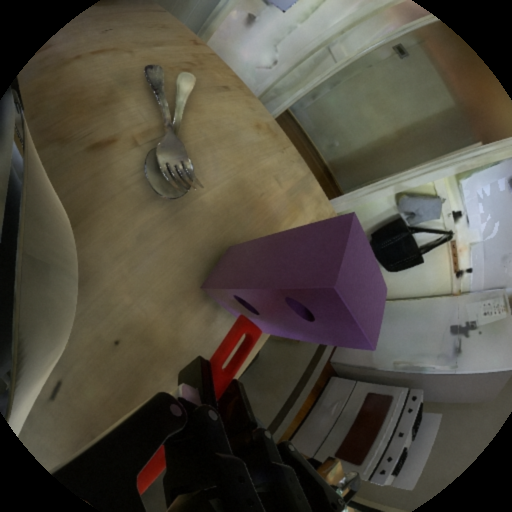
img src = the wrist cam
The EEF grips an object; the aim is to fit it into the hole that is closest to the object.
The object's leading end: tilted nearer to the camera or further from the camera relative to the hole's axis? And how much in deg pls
0°

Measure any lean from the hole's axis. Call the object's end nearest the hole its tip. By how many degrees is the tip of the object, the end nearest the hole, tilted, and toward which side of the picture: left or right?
4° to the right

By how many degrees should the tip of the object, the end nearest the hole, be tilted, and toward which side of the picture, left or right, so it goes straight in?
4° to the left

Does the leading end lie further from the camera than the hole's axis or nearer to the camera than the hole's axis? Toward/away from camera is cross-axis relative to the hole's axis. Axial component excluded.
Further

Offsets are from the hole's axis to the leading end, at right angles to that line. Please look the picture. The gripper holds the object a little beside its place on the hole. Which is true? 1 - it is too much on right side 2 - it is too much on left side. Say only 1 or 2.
1

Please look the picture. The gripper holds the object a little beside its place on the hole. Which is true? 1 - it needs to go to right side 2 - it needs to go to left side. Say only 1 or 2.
2
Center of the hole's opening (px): (247, 305)
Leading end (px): (253, 322)
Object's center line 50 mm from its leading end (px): (209, 387)
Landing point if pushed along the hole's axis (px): (257, 314)
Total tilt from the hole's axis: 4°
